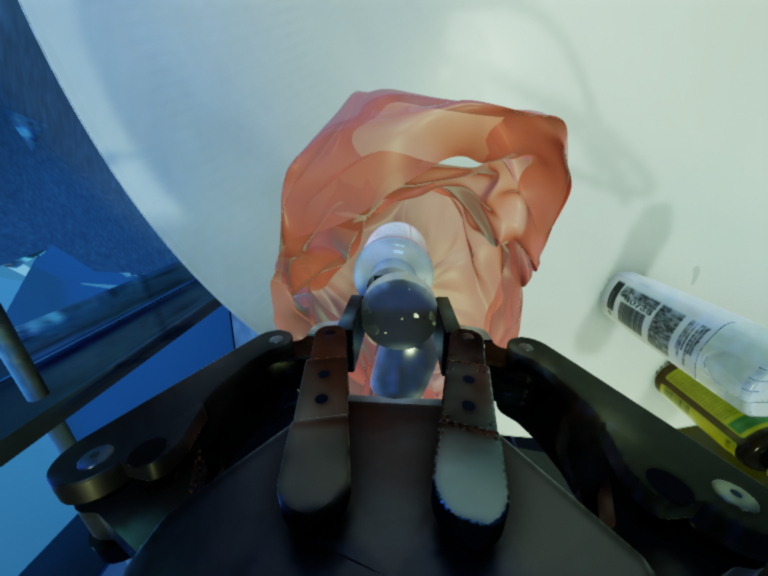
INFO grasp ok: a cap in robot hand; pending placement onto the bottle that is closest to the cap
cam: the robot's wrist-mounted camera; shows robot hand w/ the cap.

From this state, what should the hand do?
Swing the cap's rear end 3° away from the viewer, pivoting on its leading end. Shift the cap 5 mm to the left. Then guide it straight on.
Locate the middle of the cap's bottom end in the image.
(399, 307)
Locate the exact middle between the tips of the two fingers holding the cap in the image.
(399, 312)
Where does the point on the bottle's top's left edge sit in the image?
(366, 289)
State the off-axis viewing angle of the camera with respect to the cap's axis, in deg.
25
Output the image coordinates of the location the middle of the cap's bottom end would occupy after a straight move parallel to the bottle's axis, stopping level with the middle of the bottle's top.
(399, 291)
